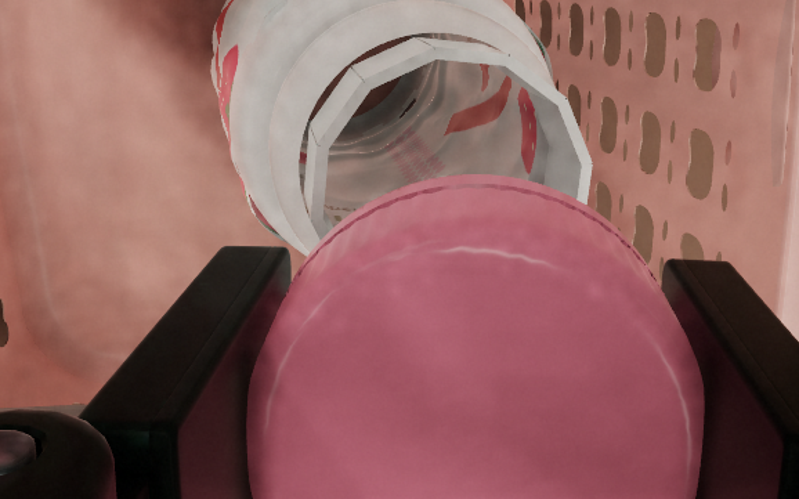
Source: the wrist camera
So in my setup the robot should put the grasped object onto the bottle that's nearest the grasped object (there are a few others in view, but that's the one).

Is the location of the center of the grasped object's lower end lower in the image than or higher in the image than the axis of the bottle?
lower

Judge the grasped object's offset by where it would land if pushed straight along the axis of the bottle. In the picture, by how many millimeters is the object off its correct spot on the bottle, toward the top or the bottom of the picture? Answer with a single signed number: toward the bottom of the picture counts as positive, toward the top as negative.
+12.7 mm

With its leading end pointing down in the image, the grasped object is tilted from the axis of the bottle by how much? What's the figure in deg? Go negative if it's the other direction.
-1

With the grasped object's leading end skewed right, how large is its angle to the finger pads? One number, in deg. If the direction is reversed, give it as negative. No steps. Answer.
-1

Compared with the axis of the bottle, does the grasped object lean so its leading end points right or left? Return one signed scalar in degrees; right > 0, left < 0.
12

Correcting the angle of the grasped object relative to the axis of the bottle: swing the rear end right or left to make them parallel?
right
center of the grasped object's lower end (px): x=474, y=368
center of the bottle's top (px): x=457, y=192
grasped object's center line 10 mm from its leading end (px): x=476, y=419
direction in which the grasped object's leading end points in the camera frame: [-0.04, -0.24, 0.97]
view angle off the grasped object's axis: 26°
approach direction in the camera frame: [-0.24, -0.22, 0.95]
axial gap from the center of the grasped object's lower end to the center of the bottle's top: 20.7 mm
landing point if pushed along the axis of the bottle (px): x=437, y=294
